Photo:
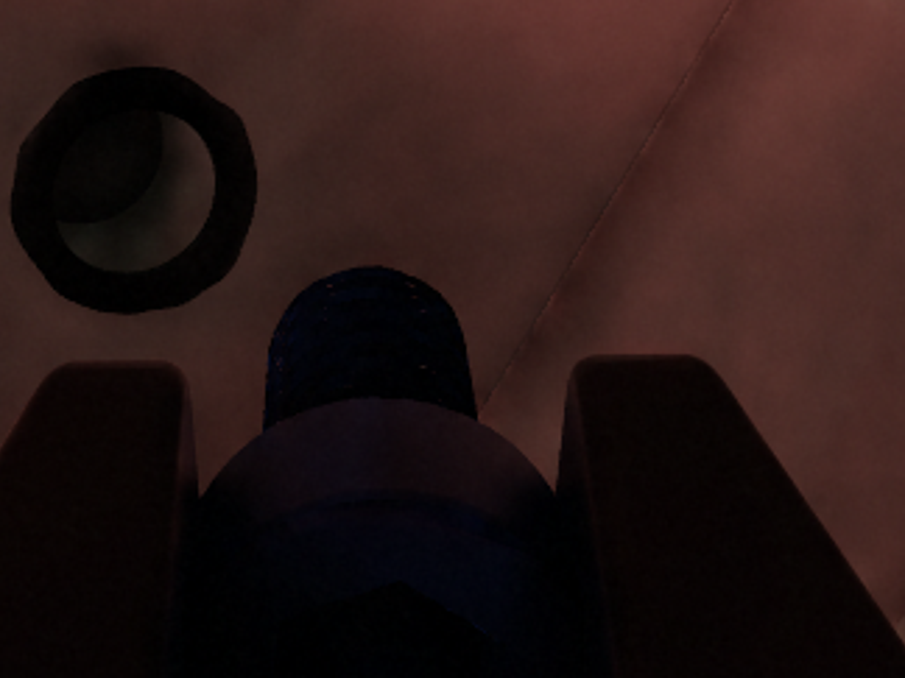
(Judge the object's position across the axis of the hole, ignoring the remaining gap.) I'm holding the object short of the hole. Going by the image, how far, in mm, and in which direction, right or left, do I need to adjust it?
2.5 mm, left
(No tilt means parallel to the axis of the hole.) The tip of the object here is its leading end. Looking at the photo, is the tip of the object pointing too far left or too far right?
It's pointing too far right.
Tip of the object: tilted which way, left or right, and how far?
20.9° to the right
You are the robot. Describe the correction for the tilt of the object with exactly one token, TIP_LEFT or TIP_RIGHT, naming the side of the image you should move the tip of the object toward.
TIP_LEFT
